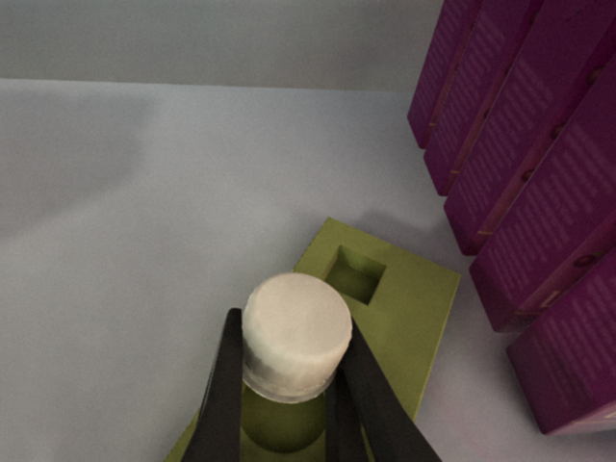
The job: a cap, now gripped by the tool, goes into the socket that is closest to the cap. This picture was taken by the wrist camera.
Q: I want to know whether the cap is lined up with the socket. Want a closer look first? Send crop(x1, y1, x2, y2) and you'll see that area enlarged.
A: crop(170, 222, 410, 462)
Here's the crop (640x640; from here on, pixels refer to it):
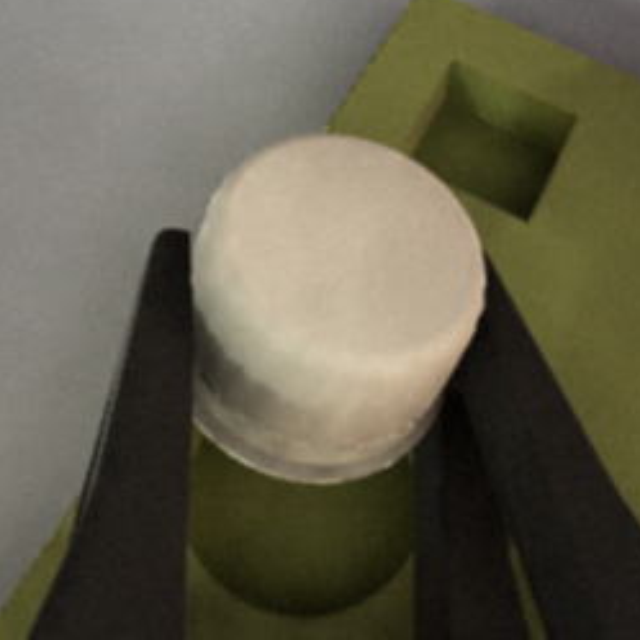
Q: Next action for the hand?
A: Swing the cap's rear end 10.3° left and 9.0° to the near side, pivoting on its bottom. Shift the cap 1.8 mm right and 4.6 mm to the near side. Then guide it straight in.
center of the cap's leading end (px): (306, 344)
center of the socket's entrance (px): (304, 474)
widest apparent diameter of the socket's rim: 264 px
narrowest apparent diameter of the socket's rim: 254 px
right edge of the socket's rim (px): (430, 489)
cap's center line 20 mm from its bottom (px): (353, 240)
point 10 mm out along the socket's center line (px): (308, 449)
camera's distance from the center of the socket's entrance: 15.6 cm
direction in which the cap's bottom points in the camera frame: [-0.28, 0.72, 0.64]
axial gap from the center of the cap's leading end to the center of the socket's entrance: 30.6 mm
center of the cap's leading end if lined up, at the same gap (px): (317, 385)
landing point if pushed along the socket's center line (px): (295, 438)
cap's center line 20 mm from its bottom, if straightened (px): (315, 260)
